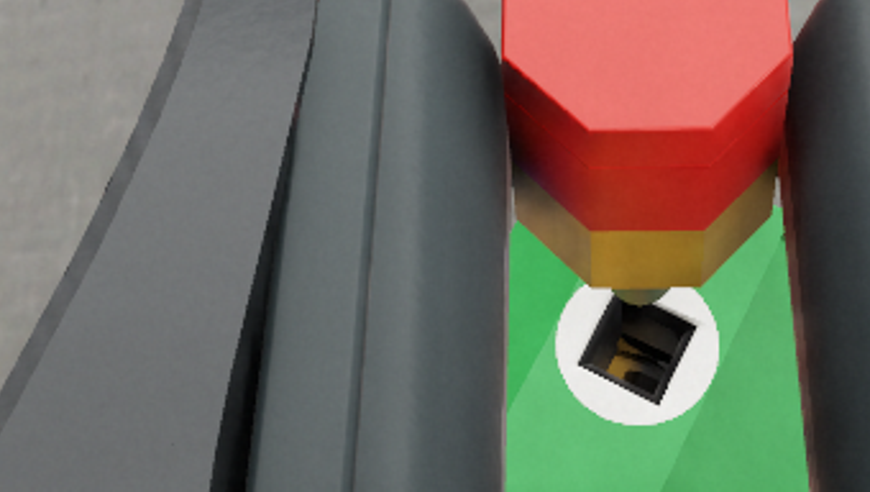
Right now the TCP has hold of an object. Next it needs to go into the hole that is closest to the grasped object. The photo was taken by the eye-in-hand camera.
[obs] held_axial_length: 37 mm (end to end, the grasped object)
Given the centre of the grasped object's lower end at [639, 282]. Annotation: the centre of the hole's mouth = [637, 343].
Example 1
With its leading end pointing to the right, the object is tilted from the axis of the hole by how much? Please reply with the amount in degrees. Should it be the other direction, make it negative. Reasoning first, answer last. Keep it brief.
Leading end at [639, 282]
30 mm back along its center line: [643, 66]
If it were straight, that would be at [637, 73]
The difference has a component of 6.4 px to the right
At about 17.13 px/mm, that's 6.4 / 17.13 = 0.4 mm
Its upper end leans asin(0.4 / 30) = 1° that way, so its leading end points to the left
=> -1
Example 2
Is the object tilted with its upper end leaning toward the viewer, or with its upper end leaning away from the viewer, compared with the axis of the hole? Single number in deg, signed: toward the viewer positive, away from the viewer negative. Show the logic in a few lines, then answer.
If it were straight, the object would be seen about 23° from end-on
It's seen about 24° from end-on
Its upper end leans 24 - 23 = 1° away from the viewer, so its leading end points toward the viewer
=> -1
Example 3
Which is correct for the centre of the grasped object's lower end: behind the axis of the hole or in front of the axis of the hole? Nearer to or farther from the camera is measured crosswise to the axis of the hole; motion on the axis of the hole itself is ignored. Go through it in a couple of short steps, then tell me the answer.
Leading end at [639, 282], hole at [637, 343]
Gap along the axis ≈ 20.3 mm
Pushed straight in, it lands at [640, 387]
Its miss has a component of 43.9 px toward the viewer
Scale that way ≈ 12.36 px/mm
Offset = 43.9 / 12.36 = 3.6 mm
=> In front
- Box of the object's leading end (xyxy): [607, 252, 672, 313]
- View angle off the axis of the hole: 21°
